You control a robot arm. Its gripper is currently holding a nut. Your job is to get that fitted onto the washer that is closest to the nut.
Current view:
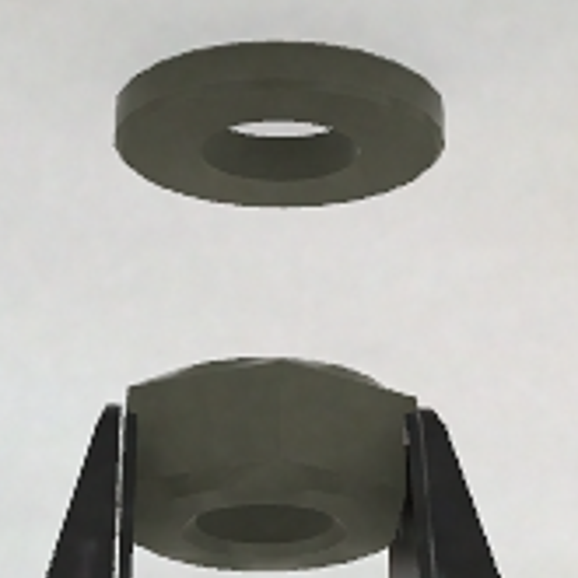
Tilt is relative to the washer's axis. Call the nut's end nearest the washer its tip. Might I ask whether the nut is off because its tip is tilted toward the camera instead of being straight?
No
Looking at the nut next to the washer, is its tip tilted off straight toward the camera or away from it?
Its tip is tilted off away from the camera.
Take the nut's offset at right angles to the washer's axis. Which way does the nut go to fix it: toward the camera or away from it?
Away from the camera, 1.6 mm.
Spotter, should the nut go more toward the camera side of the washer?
No
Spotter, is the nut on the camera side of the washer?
Yes
